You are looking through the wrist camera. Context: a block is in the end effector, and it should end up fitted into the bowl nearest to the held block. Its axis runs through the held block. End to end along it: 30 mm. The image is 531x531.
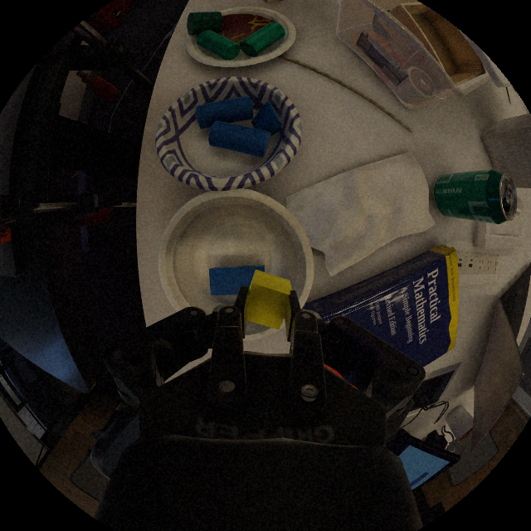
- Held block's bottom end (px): (267, 290)
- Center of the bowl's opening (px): (231, 272)
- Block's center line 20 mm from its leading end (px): (266, 301)
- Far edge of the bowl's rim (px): (218, 332)
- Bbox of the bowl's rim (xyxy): [165, 196, 305, 335]
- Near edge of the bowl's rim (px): (250, 199)
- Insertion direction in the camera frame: [0.01, -0.25, 0.97]
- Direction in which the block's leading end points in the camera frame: [0.02, -0.29, 0.96]
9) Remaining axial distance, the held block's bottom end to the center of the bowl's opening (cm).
Hard to tell from this far: probably 1.60 to 3.60 cm. A closer look would help.
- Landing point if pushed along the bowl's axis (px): (267, 281)
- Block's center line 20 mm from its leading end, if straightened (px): (267, 300)
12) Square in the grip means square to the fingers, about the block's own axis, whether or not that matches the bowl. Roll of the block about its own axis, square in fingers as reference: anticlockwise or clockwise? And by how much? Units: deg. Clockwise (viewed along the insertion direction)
Clockwise, 15°
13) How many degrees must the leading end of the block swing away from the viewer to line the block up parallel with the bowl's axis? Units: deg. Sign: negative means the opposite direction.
2
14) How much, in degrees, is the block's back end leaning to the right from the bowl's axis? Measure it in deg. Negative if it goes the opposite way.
0
